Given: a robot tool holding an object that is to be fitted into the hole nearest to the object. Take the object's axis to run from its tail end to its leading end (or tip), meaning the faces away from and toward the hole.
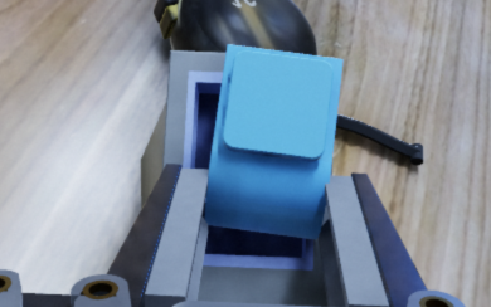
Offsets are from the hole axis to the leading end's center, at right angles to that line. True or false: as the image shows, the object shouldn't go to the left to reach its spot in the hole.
False
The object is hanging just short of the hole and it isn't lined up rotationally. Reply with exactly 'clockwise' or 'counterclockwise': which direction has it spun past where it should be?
clockwise
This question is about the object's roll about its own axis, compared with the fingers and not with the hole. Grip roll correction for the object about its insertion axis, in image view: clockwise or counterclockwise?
counterclockwise
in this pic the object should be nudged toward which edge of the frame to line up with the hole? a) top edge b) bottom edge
b
